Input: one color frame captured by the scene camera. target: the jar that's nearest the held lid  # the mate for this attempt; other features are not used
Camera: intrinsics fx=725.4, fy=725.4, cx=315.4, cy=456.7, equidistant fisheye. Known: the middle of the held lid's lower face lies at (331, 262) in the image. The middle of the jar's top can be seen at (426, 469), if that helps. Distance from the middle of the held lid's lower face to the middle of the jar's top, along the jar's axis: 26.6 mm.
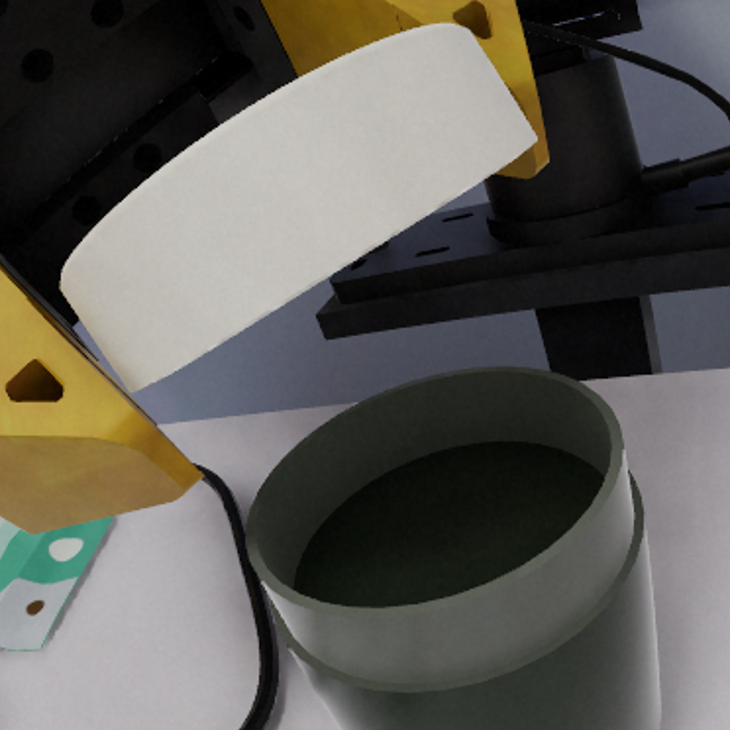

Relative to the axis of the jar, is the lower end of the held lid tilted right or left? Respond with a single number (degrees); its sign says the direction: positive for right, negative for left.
11
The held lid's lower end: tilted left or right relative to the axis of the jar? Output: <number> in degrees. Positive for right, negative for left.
11
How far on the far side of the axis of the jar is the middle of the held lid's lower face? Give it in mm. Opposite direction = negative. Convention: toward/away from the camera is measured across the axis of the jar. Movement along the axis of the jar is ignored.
7
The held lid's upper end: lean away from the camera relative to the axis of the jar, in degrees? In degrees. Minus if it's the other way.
13
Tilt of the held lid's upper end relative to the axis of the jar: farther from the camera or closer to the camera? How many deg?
Farther, 13°
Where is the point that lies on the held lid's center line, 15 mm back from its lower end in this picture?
(261, 153)
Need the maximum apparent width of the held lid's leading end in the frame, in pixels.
479 px
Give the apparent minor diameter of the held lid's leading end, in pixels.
20 px
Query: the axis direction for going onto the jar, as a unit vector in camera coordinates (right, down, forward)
[0.36, 0.79, 0.49]
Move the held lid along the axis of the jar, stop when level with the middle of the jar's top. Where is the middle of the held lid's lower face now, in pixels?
(404, 447)
